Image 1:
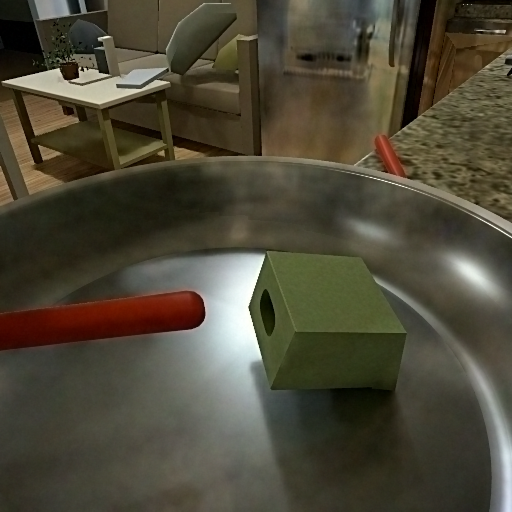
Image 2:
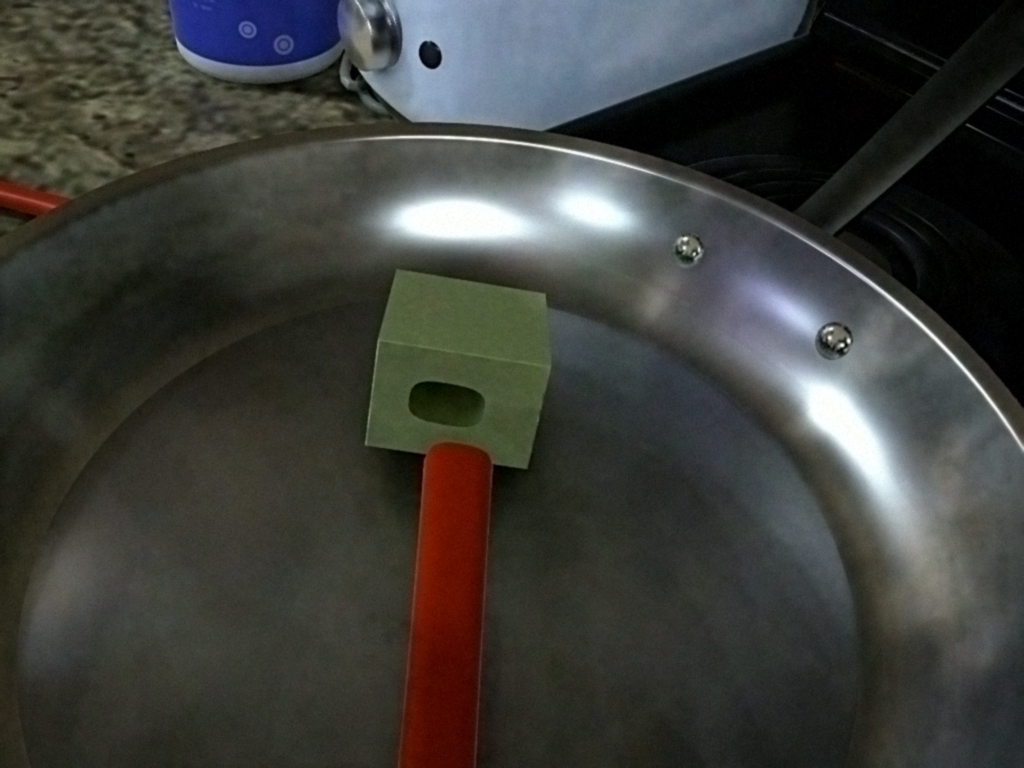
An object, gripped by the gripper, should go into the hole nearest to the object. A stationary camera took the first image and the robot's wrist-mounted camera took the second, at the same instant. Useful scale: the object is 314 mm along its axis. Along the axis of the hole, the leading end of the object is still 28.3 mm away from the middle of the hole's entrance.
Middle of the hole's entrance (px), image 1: x=267, y=312
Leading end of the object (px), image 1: x=204, y=307
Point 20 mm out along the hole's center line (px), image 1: x=220, y=311
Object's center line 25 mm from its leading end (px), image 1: x=137, y=315
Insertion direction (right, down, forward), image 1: [0.95, 0.06, 0.31]
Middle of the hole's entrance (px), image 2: x=446, y=404
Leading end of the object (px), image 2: x=459, y=448
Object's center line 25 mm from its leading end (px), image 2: x=453, y=527
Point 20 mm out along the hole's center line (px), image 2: x=442, y=445
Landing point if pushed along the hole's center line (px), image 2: x=464, y=389
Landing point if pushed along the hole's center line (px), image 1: x=273, y=309
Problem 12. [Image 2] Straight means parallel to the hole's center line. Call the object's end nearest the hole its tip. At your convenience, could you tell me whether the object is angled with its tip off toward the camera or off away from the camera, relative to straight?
Toward
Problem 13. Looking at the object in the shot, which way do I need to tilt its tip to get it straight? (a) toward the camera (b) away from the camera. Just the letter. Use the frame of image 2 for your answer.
b
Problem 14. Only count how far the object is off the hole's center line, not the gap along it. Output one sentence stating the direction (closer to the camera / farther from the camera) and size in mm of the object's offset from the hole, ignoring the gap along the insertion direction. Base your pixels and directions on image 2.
The object is 5.3 mm closer to the camera.
